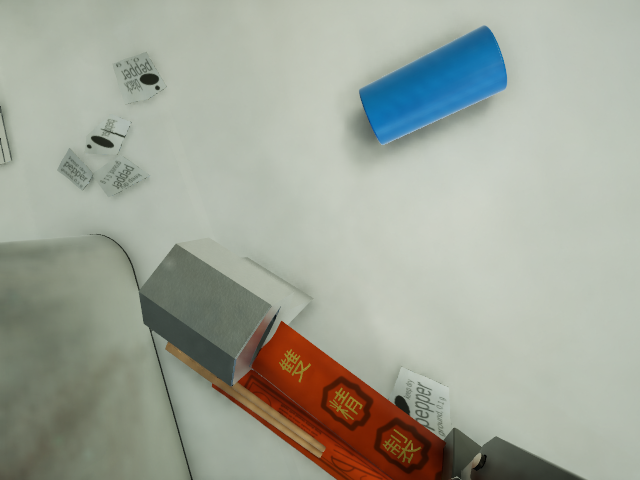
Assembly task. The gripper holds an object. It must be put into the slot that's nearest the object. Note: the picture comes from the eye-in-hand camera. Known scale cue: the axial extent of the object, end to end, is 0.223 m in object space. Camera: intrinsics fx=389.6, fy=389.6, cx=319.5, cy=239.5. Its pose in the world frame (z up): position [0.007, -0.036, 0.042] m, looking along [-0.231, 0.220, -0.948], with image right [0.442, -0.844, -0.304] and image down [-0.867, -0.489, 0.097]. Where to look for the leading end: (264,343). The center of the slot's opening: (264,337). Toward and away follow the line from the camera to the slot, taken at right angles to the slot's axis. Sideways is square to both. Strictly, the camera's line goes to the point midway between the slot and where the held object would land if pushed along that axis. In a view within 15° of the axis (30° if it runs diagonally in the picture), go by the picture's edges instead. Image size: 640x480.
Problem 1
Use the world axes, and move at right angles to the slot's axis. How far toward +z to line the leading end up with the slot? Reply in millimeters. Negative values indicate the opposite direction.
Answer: +3.4

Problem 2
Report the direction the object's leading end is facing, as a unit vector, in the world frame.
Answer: [0.06, 1.00, -0.02]

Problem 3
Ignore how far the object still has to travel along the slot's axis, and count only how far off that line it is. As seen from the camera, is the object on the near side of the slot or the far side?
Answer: far

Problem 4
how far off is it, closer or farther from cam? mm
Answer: farther, 5.1 mm

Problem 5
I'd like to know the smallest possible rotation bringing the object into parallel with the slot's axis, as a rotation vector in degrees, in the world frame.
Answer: [1, 0, 3]

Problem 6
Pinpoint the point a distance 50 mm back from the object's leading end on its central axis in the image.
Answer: (359,417)

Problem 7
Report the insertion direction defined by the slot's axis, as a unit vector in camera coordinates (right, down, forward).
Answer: [-0.84, -0.49, 0.22]

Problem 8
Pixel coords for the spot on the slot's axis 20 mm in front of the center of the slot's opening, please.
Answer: (303,363)

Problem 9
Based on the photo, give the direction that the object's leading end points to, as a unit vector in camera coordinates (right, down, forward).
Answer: [-0.81, -0.54, 0.23]

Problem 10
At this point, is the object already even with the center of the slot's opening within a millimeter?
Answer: Yes

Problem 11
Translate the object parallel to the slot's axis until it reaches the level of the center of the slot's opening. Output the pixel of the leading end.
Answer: (263,342)

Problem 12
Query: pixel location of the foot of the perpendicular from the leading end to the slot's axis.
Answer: (265,338)

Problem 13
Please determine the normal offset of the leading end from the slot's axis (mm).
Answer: 5.6 mm
